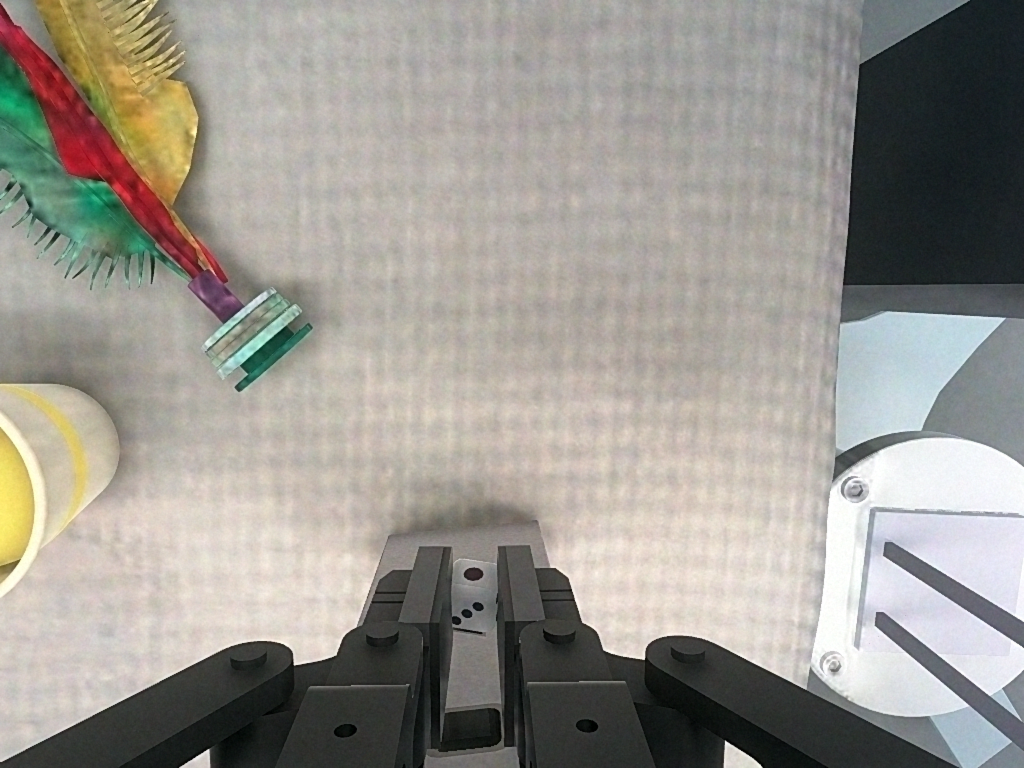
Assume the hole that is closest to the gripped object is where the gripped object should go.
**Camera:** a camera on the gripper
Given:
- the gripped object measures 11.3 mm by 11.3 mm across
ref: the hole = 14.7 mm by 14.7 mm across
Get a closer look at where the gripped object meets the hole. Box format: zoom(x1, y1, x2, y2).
zoom(360, 458, 670, 768)
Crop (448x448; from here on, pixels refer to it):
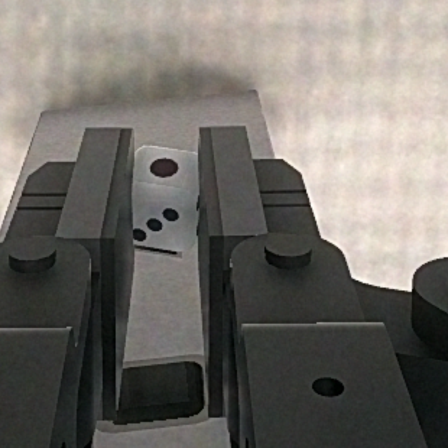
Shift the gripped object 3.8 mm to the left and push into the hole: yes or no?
No. Tilt the gripped object's tail end 4° to the left and 20° further from the camera, pivoting on its leading end. Twist it 15° anticlockwise, as seen from its tail end. Then make that move, and slide it straight in.
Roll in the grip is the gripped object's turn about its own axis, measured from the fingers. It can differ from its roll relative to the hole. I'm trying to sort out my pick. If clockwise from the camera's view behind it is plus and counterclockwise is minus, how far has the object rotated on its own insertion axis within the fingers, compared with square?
14°
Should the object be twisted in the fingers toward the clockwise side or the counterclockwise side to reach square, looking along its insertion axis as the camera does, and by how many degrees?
the counterclockwise side, 14 degrees
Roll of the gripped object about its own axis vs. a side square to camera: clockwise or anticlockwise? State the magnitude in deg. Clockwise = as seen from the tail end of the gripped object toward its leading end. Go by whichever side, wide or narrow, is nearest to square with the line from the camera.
15° clockwise
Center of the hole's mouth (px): (155,391)
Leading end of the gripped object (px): (164,227)
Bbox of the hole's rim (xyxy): [103, 359, 205, 426]
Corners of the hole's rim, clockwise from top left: (109,369), (202,359), (205,415), (103,426)
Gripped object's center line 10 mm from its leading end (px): (164,174)
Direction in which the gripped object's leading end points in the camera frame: [-0.02, 0.89, 0.45]
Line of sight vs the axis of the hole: 58°
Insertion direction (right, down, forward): [0.09, 0.99, 0.13]
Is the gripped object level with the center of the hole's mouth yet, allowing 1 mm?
No
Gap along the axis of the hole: 25.7 mm
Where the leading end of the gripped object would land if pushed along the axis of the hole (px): (180,389)
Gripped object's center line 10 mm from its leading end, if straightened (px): (158,162)
